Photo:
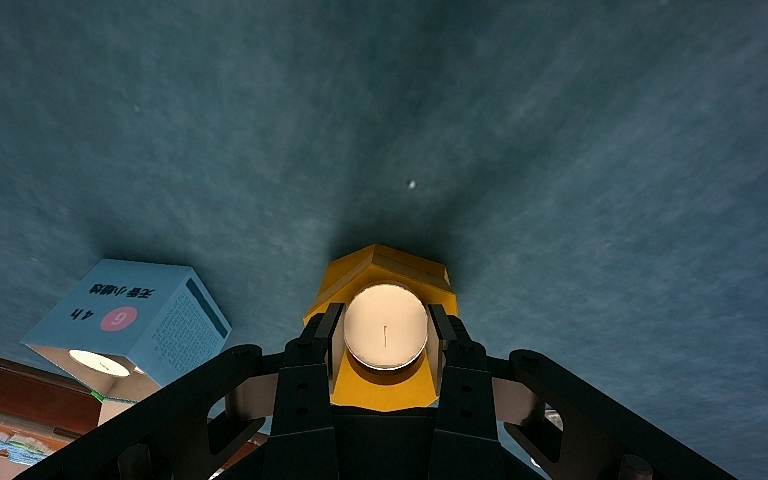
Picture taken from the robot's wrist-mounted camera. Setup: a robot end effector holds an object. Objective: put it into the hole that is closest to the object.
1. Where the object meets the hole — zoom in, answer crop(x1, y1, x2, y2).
crop(300, 220, 520, 440)
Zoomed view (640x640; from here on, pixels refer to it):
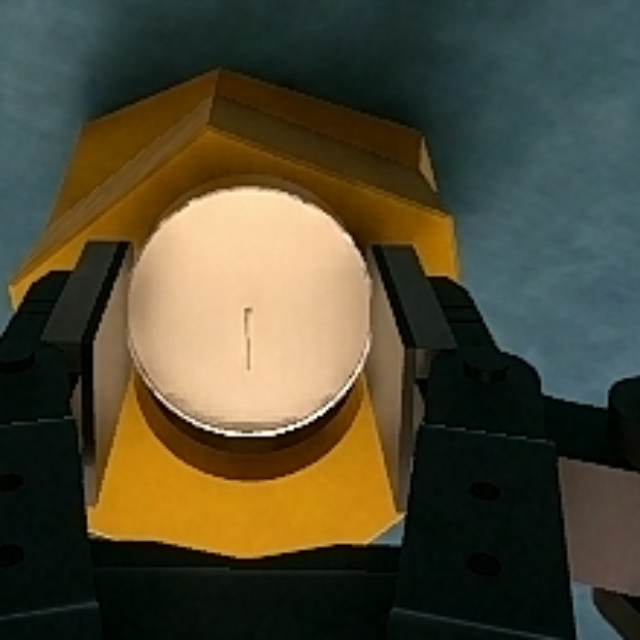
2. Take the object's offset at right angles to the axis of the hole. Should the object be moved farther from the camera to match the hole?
Yes
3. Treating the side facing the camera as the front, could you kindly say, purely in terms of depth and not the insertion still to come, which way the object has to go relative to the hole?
Toward the back
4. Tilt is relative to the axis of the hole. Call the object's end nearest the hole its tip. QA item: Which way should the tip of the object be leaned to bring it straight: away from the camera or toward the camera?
The tip should be leaned 7° toward the camera.
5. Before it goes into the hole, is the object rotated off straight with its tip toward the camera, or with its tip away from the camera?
It's rotated with its tip away from the camera.
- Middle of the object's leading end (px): (249, 287)
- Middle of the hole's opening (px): (249, 373)
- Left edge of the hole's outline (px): (132, 372)
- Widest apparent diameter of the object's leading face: 228 px
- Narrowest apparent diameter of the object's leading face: 225 px
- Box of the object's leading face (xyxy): [135, 173, 363, 400]
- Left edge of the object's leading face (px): (135, 286)
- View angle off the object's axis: 14°
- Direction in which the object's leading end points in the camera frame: [0.01, -0.02, 1.00]
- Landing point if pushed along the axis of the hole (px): (249, 277)
